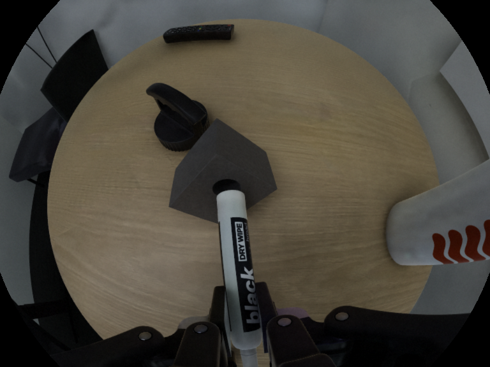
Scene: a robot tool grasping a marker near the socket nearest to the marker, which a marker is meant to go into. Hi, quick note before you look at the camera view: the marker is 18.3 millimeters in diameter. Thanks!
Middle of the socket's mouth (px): (226, 188)
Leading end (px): (230, 196)
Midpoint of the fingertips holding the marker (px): (241, 298)
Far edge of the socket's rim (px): (227, 197)
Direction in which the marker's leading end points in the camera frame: [-0.11, -0.85, 0.52]
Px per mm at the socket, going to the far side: 0.9
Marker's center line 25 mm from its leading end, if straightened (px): (233, 231)
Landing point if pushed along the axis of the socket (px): (229, 188)
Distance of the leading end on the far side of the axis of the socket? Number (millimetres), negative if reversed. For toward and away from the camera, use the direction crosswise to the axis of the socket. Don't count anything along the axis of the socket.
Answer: -0.2
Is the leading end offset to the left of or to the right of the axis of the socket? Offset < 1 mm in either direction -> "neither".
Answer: Right
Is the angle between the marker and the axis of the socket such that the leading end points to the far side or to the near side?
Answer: Near side
